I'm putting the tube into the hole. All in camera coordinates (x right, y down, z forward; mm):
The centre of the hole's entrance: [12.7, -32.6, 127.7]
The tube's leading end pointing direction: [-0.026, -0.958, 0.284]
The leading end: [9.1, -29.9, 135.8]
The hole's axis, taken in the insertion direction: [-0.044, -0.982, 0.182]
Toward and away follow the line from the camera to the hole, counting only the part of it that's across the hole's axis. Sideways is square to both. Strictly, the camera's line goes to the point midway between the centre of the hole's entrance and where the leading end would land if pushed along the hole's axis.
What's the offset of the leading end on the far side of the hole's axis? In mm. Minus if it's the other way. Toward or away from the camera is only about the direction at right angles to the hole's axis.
+8.0
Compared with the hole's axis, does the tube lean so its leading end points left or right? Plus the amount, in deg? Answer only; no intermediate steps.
0°
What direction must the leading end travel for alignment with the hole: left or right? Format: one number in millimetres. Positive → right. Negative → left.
+4.5
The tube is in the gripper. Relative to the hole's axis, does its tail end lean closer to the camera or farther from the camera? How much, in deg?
Closer, 6°
